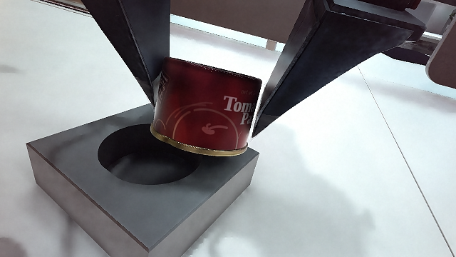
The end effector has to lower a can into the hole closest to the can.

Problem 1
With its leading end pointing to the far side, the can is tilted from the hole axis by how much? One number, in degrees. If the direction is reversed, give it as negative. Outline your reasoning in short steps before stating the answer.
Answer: If it were straight, the can would be seen about 57° from end-on
It's seen about 73° from end-on
Its rear end leans 73 - 57 = 16° to the far side, so its leading end points to the near side
Answer: -16

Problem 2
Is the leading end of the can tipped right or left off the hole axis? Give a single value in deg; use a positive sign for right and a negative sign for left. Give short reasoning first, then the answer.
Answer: Leading end at (199, 137)
30 mm back along its center line: (211, 84)
If it were straight, that would be at (207, 87)
The difference has a component of 4.7 px right
At about 1.93 px/mm, that's 4.7 / 1.93 = 2.4 mm
Its rear end leans asin(2.4 / 30) = 5° that way, so its leading end points left
Answer: -5

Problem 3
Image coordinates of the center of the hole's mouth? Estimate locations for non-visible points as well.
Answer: (153, 149)

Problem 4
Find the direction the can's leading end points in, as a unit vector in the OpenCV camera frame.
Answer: [-0.23, 0.95, 0.24]

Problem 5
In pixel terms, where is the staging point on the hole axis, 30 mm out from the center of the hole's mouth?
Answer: (155, 100)

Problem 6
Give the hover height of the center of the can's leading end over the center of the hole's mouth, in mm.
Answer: 9.8 mm

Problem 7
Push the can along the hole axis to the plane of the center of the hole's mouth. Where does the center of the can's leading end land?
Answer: (197, 151)
